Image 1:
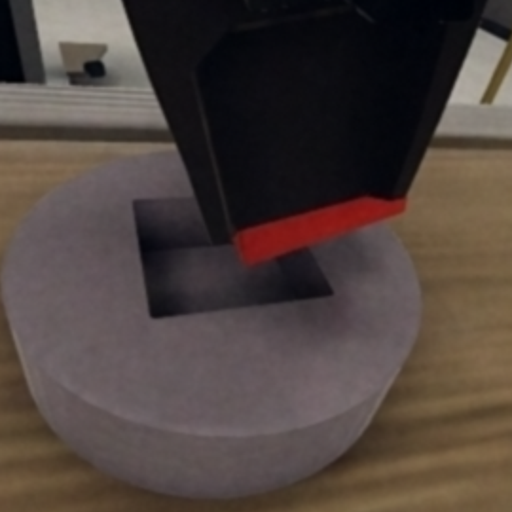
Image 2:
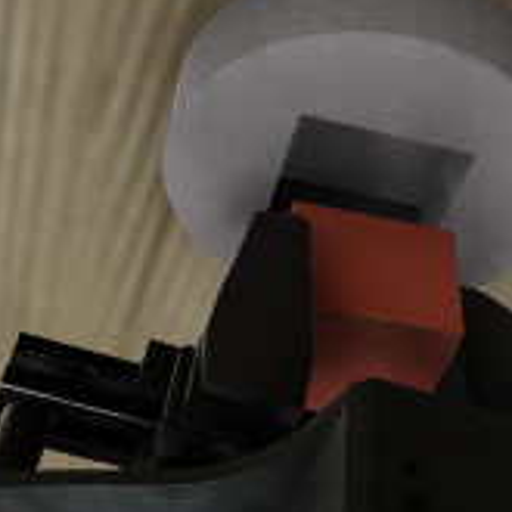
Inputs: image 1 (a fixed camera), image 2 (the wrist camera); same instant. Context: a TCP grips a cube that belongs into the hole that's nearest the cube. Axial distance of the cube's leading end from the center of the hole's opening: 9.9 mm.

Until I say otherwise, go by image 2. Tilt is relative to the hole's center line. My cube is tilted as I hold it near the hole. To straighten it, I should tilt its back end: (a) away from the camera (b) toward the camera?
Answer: a
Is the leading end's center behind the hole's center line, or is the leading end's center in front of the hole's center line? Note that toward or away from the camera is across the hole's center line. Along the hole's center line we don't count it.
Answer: Behind
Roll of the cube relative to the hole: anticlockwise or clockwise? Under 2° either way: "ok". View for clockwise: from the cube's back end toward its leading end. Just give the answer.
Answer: Anticlockwise
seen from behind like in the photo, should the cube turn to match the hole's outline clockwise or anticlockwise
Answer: clockwise
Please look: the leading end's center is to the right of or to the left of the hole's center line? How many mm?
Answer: 0 mm
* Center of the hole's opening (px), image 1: [226, 244]
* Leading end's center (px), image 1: [292, 188]
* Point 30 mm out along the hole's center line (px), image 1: [246, 81]
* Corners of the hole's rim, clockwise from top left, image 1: [131, 199], [277, 193], [335, 295], [150, 319]
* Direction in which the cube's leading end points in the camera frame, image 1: [0.08, 0.69, 0.72]
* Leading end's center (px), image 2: [357, 277]
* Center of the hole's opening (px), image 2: [364, 192]
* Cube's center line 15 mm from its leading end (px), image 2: [355, 331]
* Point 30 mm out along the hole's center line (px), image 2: [357, 329]
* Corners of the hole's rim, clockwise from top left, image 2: [300, 113], [476, 155], [420, 260], [262, 226]
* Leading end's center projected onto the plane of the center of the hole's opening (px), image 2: [360, 236]
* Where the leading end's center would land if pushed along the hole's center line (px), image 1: [283, 230]
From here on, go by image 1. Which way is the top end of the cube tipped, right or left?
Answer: It's tipped left.
